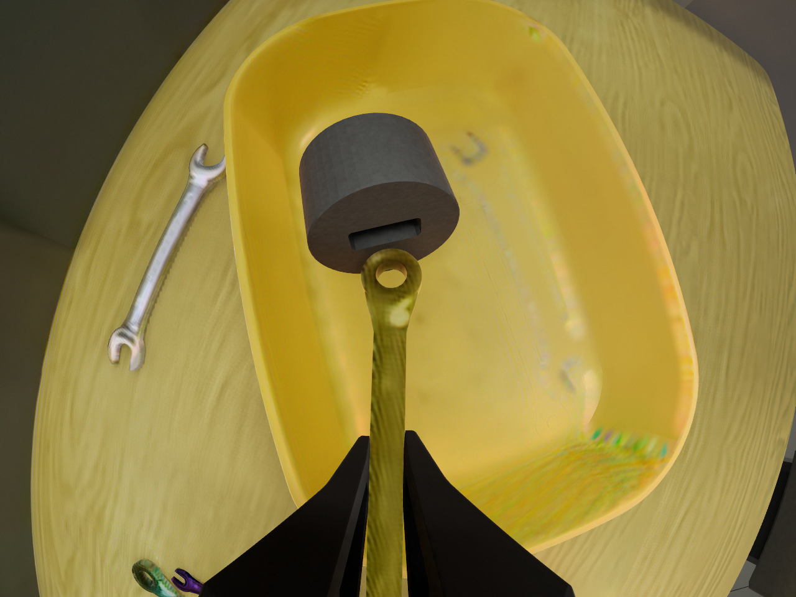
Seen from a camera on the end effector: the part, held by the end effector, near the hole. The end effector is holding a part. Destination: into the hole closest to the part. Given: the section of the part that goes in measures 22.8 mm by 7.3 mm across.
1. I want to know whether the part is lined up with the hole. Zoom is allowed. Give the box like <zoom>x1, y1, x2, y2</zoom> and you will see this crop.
<zoom>220, 190, 550, 520</zoom>
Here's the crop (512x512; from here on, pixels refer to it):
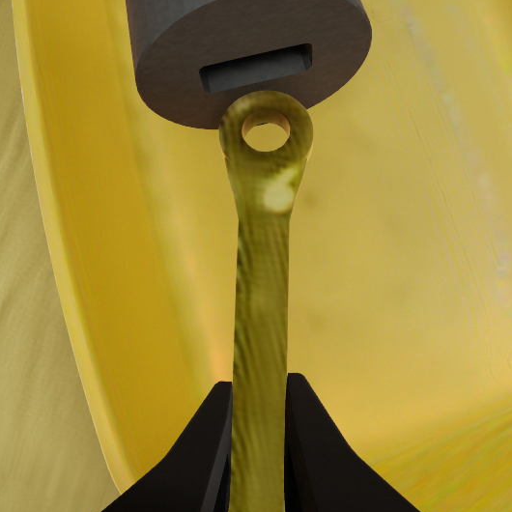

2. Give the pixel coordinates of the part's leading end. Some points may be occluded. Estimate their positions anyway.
(267,95)

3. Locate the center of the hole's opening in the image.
(257,68)

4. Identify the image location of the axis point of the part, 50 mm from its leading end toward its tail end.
(262,294)

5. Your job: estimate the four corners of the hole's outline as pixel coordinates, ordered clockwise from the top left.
(197,67), (312,41), (311,70), (205,94)

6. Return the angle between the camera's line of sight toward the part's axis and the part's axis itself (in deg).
59°

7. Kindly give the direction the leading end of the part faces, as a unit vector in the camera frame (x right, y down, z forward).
[0.01, -0.91, 0.40]

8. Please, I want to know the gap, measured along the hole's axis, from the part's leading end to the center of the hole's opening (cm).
0.4 cm

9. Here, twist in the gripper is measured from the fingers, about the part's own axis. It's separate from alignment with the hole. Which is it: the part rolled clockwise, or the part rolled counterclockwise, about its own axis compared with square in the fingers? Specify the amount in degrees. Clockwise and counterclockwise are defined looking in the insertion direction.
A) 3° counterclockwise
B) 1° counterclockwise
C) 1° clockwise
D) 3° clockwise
A

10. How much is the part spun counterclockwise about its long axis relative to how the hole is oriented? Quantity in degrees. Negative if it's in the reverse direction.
-2

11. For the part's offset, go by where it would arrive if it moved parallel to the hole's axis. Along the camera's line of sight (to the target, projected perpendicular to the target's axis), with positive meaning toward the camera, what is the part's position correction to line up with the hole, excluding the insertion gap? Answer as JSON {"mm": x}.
{"mm": 7}

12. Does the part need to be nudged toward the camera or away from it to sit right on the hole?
Toward it

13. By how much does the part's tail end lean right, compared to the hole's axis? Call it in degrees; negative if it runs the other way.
-14

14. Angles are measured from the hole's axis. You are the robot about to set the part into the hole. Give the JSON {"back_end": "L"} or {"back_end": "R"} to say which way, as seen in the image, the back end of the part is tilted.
{"back_end": "L"}
